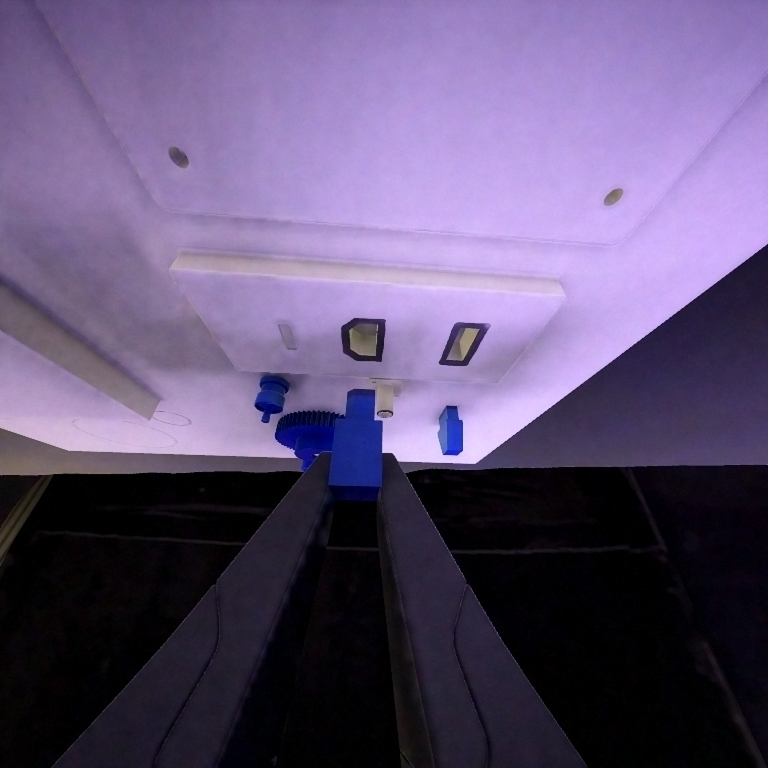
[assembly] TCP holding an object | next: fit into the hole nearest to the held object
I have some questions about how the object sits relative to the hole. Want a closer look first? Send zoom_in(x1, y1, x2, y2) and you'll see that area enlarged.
zoom_in(180, 250, 490, 560)
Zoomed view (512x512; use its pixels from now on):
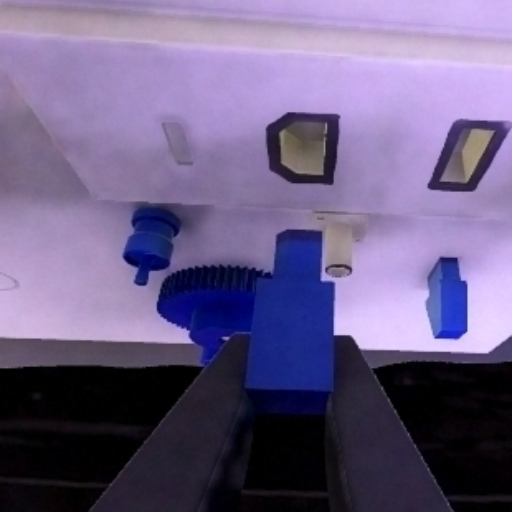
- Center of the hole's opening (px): [302, 151]
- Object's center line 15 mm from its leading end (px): [293, 330]
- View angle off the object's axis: 62°
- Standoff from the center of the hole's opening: 2.6 cm
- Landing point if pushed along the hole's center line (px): [305, 145]
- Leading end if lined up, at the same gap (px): [295, 256]
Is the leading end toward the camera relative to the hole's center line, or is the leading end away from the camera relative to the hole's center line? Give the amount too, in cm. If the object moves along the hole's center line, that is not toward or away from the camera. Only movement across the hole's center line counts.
Toward, 0.2 cm
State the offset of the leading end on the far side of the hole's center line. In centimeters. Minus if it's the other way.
-0.2
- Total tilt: 0°
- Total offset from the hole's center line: 0.2 cm
